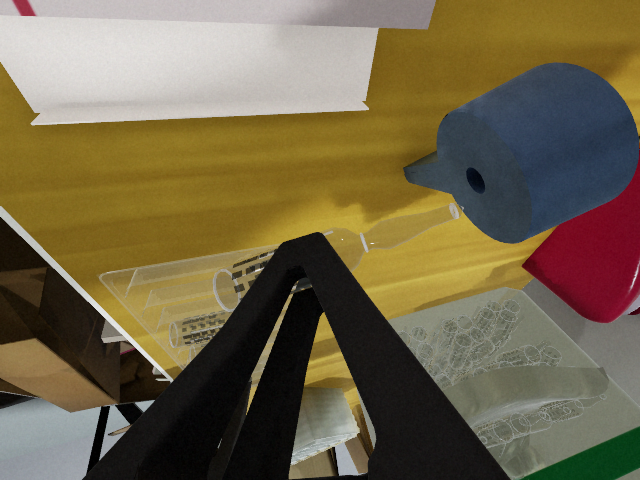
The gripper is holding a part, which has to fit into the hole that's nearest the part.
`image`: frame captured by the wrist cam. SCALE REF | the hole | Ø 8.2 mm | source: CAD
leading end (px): [463, 207]
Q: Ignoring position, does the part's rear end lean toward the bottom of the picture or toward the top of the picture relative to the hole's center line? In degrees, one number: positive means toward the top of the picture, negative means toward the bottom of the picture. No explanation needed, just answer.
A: +7
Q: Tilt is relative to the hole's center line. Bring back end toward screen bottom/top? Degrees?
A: Toward screen bottom, 7°
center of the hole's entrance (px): [475, 180]
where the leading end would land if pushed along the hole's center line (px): [474, 202]
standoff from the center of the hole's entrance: 3.4 mm
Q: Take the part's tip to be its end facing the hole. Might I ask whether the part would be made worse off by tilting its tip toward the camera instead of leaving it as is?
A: Yes
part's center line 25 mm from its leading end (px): [384, 235]
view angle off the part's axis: 72 degrees
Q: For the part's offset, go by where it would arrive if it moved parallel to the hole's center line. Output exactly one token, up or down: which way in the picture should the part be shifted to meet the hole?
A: up
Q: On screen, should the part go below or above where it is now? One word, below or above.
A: above
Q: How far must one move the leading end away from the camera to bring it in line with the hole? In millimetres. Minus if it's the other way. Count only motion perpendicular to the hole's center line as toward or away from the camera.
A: -7.1
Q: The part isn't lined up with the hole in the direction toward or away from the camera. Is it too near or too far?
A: Too far
